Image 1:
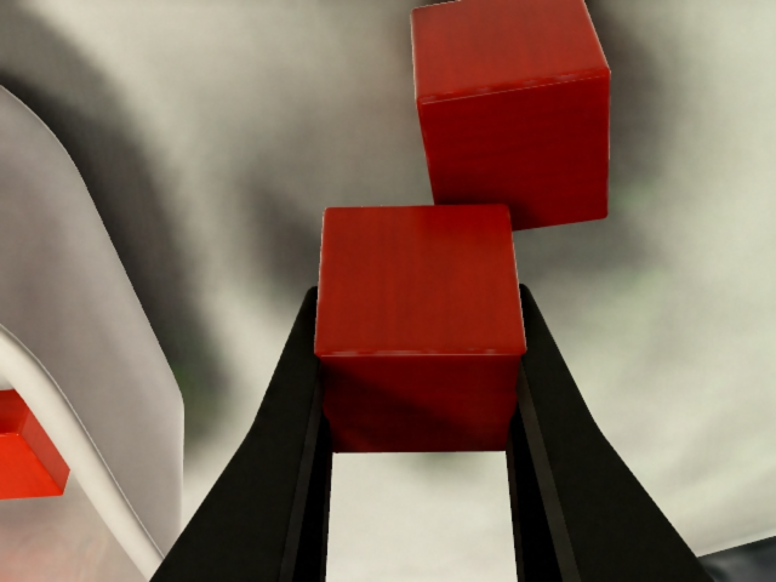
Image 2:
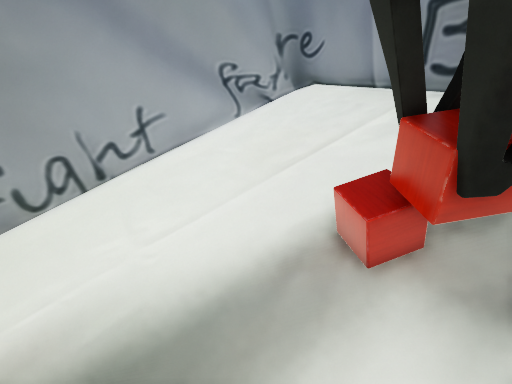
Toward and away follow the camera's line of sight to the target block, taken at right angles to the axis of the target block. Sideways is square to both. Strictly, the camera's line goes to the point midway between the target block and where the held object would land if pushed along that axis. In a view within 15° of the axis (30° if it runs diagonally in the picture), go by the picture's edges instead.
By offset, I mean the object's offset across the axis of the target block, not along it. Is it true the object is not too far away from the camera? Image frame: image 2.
Yes

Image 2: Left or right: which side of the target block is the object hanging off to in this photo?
right

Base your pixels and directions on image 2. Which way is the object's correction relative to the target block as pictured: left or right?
Left

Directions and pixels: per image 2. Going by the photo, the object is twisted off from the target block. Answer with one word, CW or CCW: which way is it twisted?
CW

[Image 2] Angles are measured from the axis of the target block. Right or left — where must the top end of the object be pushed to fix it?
It must be pushed to the left.
